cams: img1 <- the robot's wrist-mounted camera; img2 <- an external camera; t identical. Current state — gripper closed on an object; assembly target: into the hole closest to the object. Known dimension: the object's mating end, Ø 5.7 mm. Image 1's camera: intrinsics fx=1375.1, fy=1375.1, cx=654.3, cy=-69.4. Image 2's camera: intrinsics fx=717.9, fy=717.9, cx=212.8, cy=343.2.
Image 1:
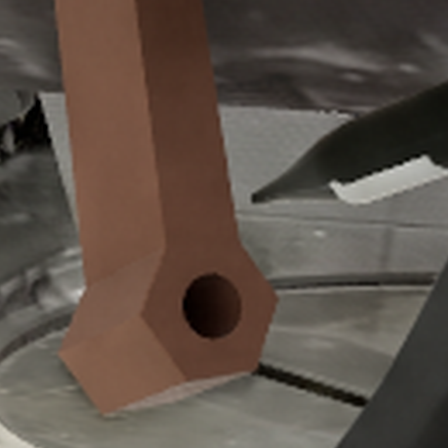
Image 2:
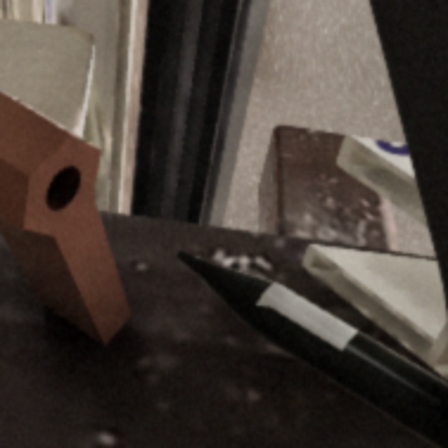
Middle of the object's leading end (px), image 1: (256, 198)
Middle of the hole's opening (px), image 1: (212, 306)
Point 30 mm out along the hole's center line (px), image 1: (357, 241)
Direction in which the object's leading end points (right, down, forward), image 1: [-0.75, 0.33, 0.57]
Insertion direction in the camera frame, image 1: [-0.72, 0.39, 0.57]
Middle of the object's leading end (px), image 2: (179, 254)
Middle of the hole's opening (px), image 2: (63, 188)
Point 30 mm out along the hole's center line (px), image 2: (209, 281)
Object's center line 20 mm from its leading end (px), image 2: (275, 313)
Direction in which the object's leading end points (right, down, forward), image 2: [-0.78, -0.51, 0.36]
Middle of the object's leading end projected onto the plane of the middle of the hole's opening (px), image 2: (92, 199)
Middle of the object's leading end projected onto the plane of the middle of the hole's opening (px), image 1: (168, 243)

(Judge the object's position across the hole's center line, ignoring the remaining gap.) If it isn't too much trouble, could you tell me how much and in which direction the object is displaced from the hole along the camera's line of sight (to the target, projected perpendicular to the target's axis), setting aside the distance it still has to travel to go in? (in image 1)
2.1 mm toward the camera

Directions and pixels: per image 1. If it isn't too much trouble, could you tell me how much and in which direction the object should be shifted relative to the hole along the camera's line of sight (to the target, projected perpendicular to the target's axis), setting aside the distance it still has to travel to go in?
2.1 mm away from the camera

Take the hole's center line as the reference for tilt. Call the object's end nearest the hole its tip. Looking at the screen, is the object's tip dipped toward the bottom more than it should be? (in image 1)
No

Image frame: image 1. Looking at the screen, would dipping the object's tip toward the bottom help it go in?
Yes

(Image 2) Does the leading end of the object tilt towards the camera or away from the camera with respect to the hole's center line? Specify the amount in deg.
4 degrees away

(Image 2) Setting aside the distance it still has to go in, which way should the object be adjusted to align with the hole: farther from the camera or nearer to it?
Nearer

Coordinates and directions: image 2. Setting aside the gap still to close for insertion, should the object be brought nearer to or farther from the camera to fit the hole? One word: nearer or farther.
nearer
